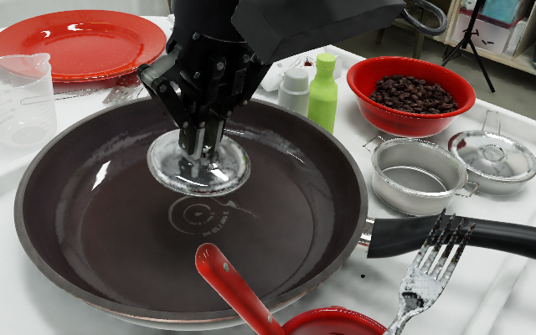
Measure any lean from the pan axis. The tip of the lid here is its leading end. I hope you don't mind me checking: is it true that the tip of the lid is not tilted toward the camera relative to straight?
Yes
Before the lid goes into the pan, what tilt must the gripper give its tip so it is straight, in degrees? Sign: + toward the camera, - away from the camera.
+4°
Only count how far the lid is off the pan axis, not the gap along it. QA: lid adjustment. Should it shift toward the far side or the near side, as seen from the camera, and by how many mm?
Near side, 4.6 mm
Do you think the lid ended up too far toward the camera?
No
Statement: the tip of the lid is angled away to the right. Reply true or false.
false
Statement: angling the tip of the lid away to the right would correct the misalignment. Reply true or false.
true
